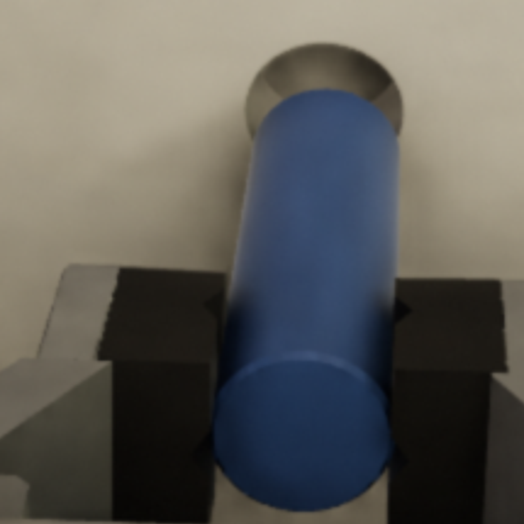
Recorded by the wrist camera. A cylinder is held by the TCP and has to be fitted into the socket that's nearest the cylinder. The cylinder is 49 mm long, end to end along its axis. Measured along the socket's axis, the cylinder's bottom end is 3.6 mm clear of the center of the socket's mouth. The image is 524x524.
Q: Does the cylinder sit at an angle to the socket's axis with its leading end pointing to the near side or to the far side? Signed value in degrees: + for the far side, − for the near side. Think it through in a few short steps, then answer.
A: Leading end at (326, 153)
30 mm back along its center line: (312, 309)
If it were straight, that would be at (314, 333)
The difference has a component of 22.5 px to the near side
At about 8.74 px/mm, that's 22.5 / 8.74 = 2.6 mm
Its tail end leans asin(2.6 / 30) = 5° that way, so its leading end points to the far side
Answer: 5

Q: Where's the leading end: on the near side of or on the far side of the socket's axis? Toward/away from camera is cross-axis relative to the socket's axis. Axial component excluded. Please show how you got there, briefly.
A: Leading end at (326, 153), socket at (323, 113)
Gap along the axis ≈ 3.6 mm
Pushed straight in, it lands at (327, 135)
Its miss has a component of 21.5 px to the far side
Scale that way ≈ 7.83 px/mm
Offset = 21.5 / 7.83 = 2.7 mm
Answer: far side
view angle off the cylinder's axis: 29°
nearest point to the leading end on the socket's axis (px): (322, 131)
